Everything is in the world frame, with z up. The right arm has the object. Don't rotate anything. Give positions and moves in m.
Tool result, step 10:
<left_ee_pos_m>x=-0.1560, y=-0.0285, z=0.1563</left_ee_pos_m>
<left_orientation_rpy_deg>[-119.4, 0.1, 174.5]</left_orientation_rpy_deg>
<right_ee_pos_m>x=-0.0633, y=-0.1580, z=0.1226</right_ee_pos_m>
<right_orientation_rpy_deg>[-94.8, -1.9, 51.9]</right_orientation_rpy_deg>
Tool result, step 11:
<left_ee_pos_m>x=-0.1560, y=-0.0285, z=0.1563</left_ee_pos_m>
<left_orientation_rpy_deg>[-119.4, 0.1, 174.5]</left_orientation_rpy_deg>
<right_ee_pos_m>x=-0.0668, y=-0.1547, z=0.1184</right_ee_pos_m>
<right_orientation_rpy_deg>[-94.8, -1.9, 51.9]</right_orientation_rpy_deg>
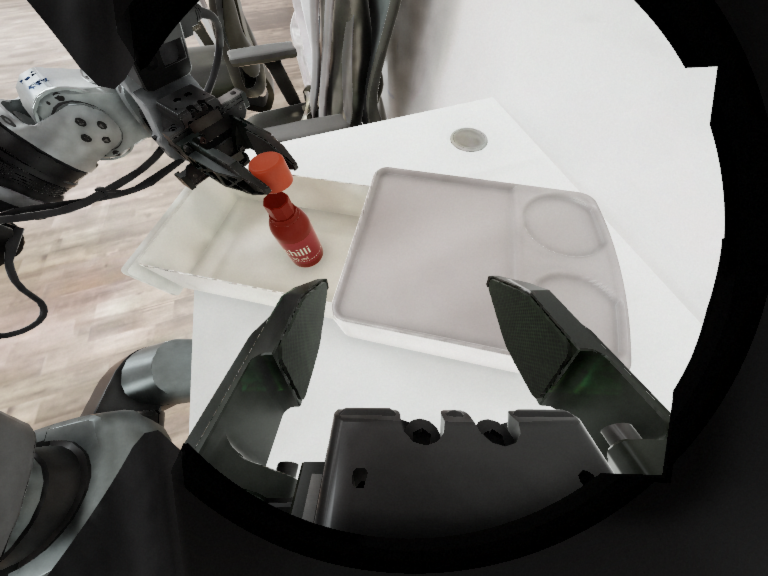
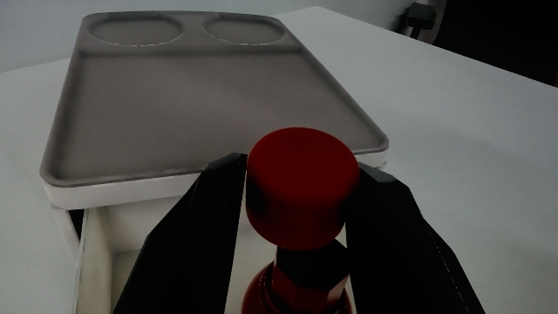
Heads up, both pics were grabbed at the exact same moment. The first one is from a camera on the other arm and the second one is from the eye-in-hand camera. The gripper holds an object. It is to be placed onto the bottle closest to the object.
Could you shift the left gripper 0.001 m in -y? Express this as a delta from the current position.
x=0.0000, y=-0.0010, z=0.0000
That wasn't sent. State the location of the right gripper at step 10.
x=-0.0633, y=-0.1580, z=0.1226
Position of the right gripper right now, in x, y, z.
x=-0.0668, y=-0.1547, z=0.1184
